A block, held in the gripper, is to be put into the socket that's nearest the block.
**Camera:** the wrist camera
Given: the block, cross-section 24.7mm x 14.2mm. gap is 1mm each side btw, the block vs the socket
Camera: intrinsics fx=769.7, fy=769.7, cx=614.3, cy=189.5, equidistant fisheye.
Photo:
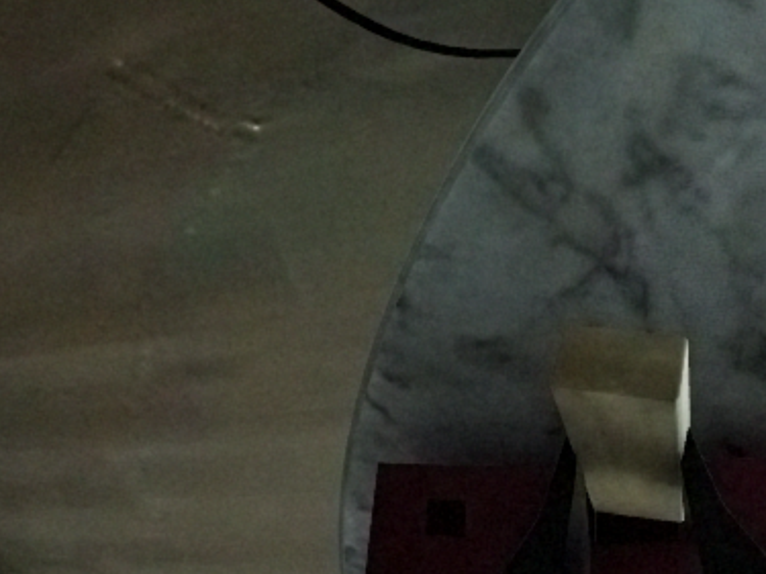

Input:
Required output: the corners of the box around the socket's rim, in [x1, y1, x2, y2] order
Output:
[593, 489, 689, 544]

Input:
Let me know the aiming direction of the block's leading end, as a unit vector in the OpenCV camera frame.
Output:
[0.09, 0.67, 0.73]

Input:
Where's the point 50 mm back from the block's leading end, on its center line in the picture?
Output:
(628, 417)

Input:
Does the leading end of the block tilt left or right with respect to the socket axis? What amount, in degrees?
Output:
Right, 5 deg

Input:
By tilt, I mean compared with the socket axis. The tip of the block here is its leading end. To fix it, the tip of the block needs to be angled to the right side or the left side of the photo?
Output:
It needs to be angled to the left side.

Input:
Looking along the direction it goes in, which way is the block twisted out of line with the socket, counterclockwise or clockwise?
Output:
It's twisted 12° clockwise out of line.

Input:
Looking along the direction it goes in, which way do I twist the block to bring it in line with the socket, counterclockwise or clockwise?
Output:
Twist it 12° counterclockwise.

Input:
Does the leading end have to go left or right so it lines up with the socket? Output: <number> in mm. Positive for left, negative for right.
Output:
-0.3

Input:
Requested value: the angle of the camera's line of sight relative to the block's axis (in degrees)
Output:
20 deg

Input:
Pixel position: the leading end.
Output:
(642, 494)

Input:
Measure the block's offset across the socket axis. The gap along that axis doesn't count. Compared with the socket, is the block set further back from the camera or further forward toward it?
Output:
Further back

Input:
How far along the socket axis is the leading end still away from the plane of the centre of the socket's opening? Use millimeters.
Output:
13.7 mm

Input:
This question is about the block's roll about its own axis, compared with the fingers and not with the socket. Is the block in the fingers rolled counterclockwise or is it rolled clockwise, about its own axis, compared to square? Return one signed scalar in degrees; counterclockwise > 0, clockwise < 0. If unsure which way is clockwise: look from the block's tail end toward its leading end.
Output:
-13

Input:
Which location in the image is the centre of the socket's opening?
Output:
(641, 516)

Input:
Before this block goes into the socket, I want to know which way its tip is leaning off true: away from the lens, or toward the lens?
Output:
Away from the lens

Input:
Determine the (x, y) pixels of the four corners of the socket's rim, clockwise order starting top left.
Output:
(593, 492), (685, 489), (689, 540), (595, 544)

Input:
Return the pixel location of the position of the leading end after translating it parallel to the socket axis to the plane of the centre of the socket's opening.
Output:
(640, 510)
